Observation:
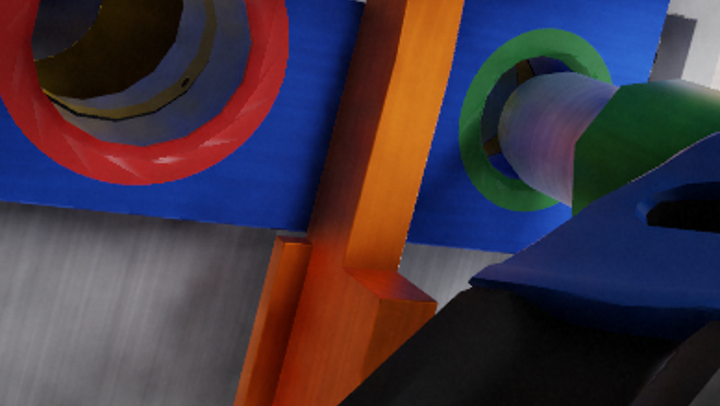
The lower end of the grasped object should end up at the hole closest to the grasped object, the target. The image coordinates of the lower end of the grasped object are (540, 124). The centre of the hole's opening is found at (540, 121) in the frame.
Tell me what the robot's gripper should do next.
Shift the grasped object 1.6 mm away from the viewer. Then slide it straight in.
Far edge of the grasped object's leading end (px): (579, 140)
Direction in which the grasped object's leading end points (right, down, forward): [-0.55, -0.23, 0.80]
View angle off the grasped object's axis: 36°
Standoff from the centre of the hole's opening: 2.5 mm
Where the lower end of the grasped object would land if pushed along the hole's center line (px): (531, 120)
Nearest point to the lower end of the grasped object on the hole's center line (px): (550, 125)
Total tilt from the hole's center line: 1°
